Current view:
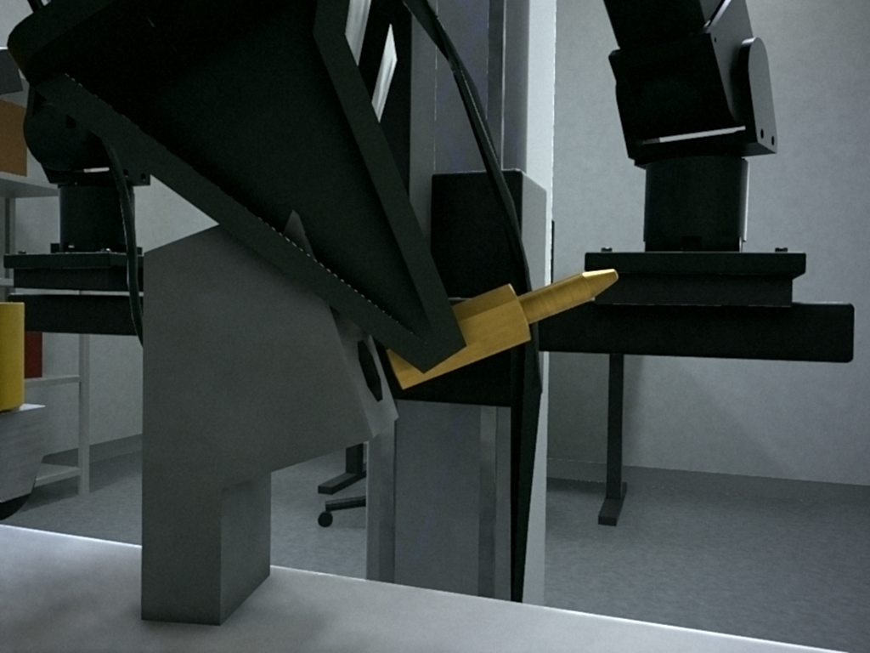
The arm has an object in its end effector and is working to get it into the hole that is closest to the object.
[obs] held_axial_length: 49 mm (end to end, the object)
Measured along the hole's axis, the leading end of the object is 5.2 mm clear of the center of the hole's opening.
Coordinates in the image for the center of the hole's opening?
(370, 370)

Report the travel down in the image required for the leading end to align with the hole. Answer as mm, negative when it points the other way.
0.4

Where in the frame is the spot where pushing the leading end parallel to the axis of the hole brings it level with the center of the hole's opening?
(367, 369)

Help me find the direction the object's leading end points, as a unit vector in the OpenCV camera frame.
[-0.93, 0.36, 0.00]

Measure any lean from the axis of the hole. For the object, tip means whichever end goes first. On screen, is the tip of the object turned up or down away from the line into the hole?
down

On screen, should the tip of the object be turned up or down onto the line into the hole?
up

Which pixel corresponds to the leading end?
(391, 361)

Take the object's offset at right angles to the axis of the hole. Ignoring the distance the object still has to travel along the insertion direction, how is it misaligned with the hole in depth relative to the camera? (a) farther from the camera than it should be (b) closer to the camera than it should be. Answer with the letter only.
b

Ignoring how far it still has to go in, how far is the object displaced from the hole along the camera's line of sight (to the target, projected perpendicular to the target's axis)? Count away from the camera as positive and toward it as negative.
-1.6 mm

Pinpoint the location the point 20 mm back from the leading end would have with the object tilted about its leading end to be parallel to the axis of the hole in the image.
(484, 329)

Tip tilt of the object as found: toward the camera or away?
As found, the tip is tilted 8° toward the camera.
